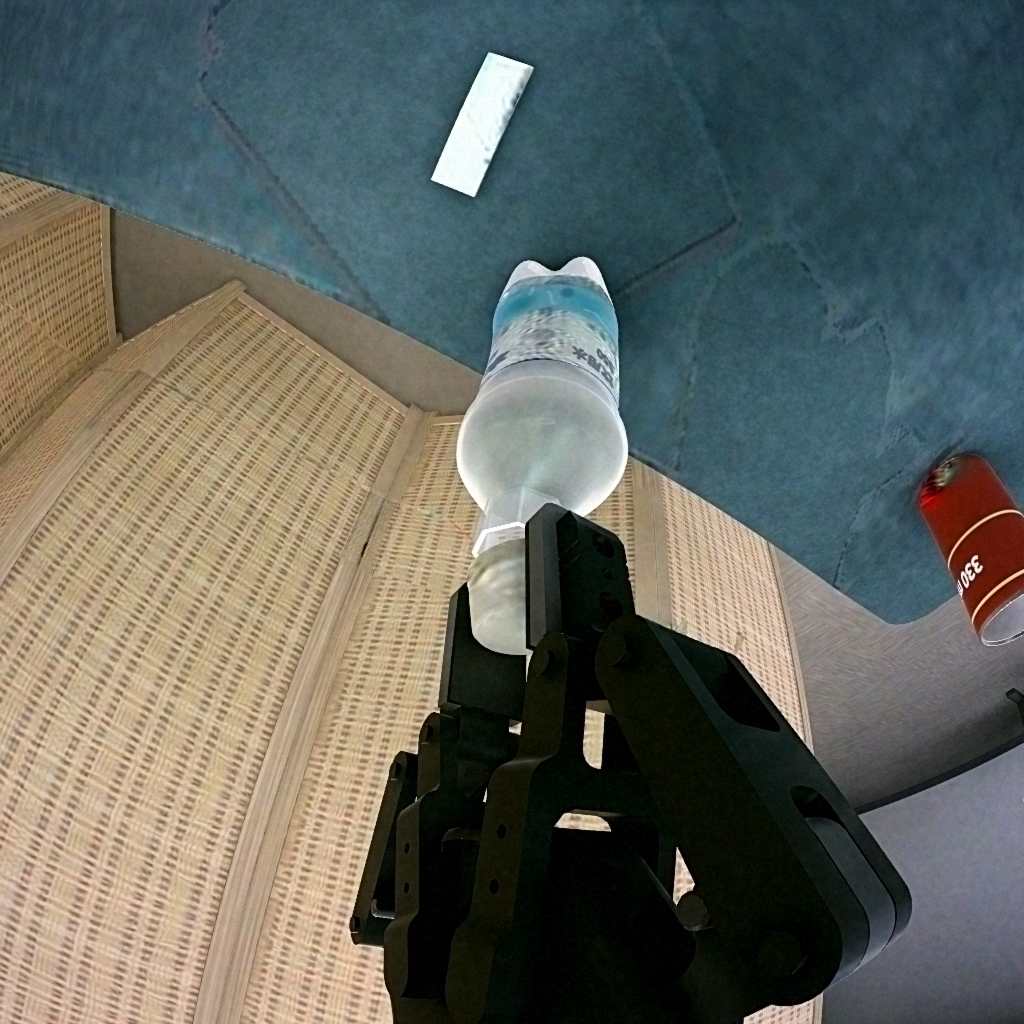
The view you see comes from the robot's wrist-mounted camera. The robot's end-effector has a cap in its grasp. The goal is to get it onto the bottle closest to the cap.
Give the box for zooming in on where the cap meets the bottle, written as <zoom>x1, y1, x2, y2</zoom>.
<zoom>430, 450, 640, 660</zoom>
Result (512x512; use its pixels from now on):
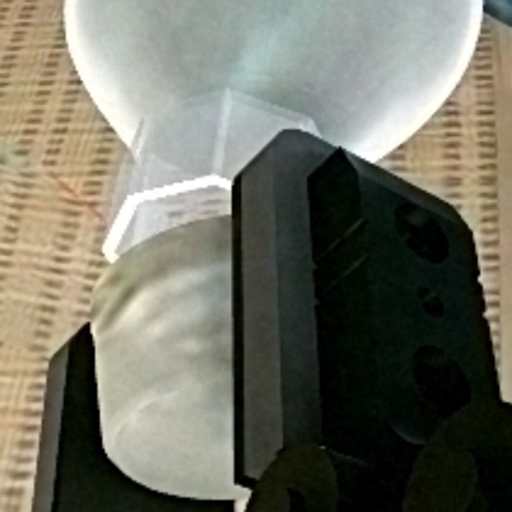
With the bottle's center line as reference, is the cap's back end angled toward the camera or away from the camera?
Away
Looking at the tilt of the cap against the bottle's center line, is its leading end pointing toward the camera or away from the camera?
Toward
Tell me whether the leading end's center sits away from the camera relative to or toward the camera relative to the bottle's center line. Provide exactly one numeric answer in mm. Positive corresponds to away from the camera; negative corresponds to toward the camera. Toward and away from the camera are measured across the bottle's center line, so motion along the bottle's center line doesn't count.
0.8
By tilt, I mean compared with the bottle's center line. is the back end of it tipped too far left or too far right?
right
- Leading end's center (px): (235, 301)
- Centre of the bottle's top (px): (218, 257)
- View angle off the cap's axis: 57°
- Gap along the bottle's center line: 5.1 mm
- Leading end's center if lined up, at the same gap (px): (213, 293)
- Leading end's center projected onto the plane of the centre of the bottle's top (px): (240, 265)
